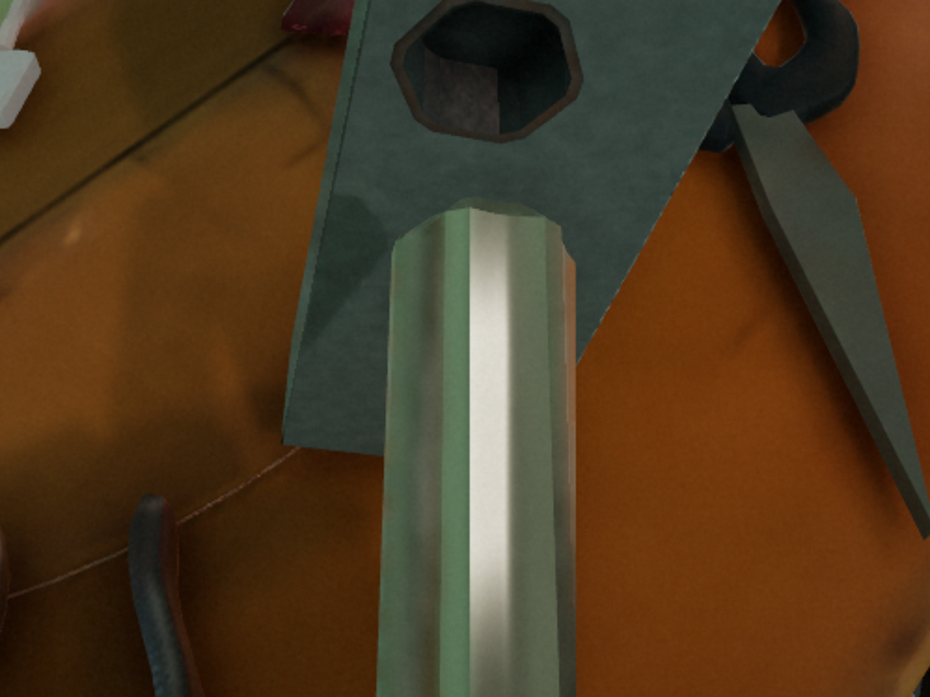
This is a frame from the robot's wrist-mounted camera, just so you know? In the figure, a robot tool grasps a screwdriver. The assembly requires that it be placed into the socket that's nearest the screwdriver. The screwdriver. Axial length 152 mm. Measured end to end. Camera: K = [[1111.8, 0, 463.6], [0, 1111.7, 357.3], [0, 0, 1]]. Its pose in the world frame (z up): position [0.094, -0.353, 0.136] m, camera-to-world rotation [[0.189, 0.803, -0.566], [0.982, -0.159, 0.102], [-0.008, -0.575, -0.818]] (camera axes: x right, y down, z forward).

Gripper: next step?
Tilt the screwdriver's tail end 10° towards the camera, pivoting on its leading end. Move the screwdriver 1 mm right and 5 mm away from the camera. Then slide it straight in.
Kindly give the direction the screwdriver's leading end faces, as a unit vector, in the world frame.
[-0.97, 0.19, 0.17]
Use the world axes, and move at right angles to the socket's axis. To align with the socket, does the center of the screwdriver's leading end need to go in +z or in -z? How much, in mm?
5 mm -z
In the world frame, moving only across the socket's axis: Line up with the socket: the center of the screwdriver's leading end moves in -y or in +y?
+y
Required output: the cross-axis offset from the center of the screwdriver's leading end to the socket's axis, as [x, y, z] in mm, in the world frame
[0.1, 0.7, -4.6]
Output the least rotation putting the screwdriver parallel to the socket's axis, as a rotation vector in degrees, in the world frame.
[-2, -10, 1]
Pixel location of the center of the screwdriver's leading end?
[484, 227]
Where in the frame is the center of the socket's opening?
[488, 72]
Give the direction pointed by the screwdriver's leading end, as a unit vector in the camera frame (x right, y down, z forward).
[0.01, -0.90, 0.43]
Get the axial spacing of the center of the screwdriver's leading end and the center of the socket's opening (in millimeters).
26
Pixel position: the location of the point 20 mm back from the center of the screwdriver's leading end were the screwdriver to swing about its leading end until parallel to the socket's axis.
[488, 423]
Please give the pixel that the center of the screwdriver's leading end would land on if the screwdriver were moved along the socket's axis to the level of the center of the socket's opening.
[481, 36]
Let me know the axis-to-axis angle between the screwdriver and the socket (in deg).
10
